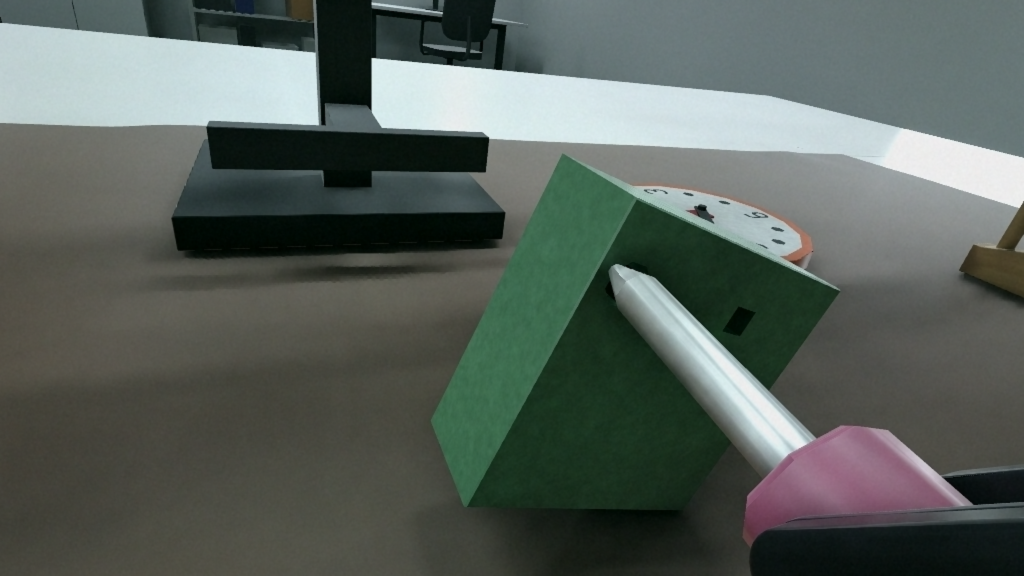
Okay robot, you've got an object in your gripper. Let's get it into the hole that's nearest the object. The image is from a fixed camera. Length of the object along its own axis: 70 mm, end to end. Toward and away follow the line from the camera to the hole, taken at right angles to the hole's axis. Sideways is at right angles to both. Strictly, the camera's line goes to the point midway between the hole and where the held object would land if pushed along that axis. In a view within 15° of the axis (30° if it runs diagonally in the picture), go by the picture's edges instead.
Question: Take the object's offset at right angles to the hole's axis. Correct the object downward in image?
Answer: Yes
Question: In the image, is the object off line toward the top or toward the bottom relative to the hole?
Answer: Toward the top
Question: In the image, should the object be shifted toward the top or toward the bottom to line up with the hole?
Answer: Toward the bottom
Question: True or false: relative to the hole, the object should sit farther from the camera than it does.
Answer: True
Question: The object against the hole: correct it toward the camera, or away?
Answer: away
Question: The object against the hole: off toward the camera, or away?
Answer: toward the camera
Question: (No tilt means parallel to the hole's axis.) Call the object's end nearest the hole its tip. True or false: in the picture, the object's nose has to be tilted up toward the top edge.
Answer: False
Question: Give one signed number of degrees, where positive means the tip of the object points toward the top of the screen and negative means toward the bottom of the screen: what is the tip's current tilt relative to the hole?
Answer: 5
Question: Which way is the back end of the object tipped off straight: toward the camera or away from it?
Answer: The back end is tipped away from the camera.
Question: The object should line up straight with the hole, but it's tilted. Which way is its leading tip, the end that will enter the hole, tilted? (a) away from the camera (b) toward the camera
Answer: b
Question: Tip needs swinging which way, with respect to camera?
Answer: Away from the camera.
